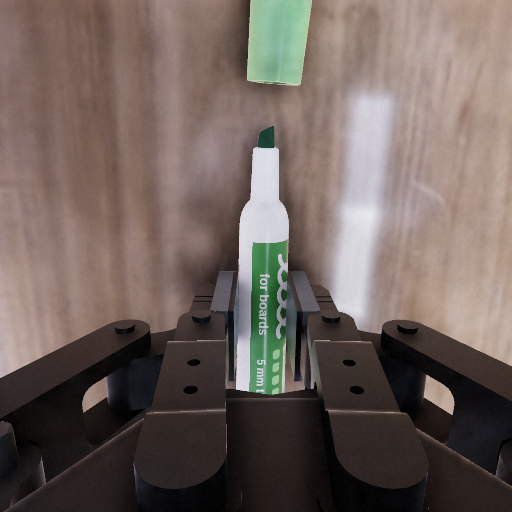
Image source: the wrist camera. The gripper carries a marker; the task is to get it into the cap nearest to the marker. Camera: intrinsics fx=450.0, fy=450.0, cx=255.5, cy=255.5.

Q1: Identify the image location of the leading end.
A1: (269, 125)

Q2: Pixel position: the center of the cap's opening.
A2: (273, 82)

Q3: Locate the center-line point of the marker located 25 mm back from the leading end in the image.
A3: (267, 206)

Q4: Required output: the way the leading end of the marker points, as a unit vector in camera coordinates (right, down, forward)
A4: [0.02, -0.95, -0.30]

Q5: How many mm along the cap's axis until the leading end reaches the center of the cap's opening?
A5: 12.2 mm

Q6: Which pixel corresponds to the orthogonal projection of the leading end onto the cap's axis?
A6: (269, 126)

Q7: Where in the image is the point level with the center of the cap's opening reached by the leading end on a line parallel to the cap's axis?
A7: (273, 83)

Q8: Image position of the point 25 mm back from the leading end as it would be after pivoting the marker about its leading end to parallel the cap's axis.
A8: (261, 205)

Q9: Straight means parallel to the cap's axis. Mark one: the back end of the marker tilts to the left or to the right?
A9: right

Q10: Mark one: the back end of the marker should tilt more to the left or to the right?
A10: left

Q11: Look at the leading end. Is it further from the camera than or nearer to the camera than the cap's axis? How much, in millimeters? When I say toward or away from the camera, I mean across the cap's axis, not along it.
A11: Unclear from this view: somewhere between 16.0 mm nearer and 7.0 mm further. A closer look or another angle would help.

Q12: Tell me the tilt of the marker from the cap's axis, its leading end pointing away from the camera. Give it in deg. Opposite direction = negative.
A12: 1
